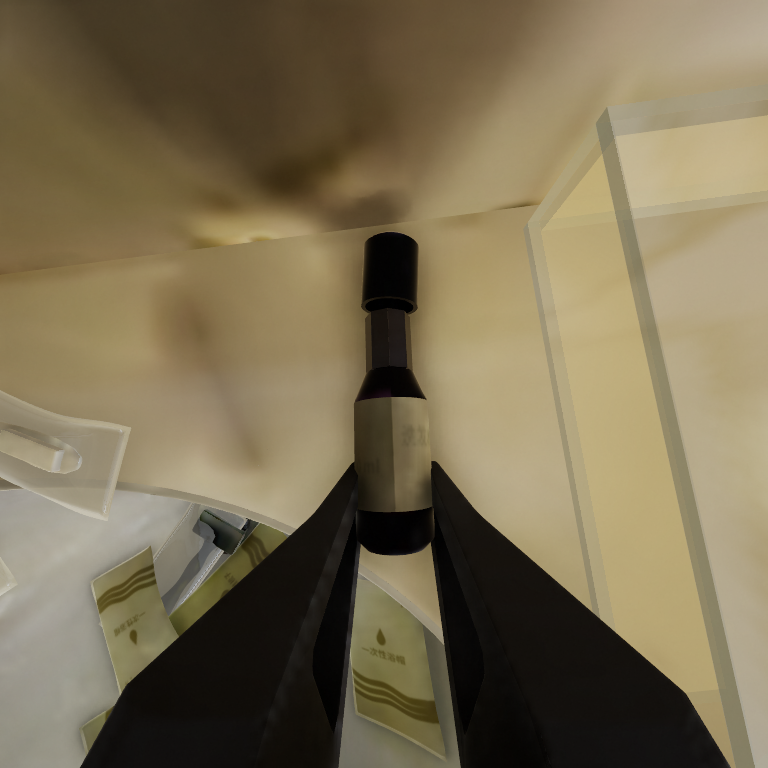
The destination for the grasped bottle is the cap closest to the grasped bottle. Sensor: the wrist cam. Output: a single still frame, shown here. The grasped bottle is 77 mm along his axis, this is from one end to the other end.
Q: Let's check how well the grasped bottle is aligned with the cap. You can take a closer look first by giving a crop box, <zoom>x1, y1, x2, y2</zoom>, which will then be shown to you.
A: <zoom>240, 260, 480, 500</zoom>
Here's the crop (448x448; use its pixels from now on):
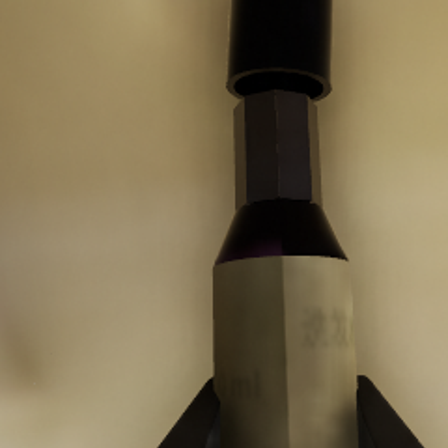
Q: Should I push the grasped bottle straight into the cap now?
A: No. Swing the grasped bottle's tail end 4° to the left and 6° away from the viewer, pivoting on its leading end. Then push it straight in.
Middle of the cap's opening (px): (278, 88)
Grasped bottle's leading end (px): (275, 108)
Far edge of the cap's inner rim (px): (278, 103)
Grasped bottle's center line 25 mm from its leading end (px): (279, 231)
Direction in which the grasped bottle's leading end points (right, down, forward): [-0.03, -0.98, 0.22]
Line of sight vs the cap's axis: 70°
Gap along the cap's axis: 4.2 mm
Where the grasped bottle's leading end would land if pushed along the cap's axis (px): (275, 87)
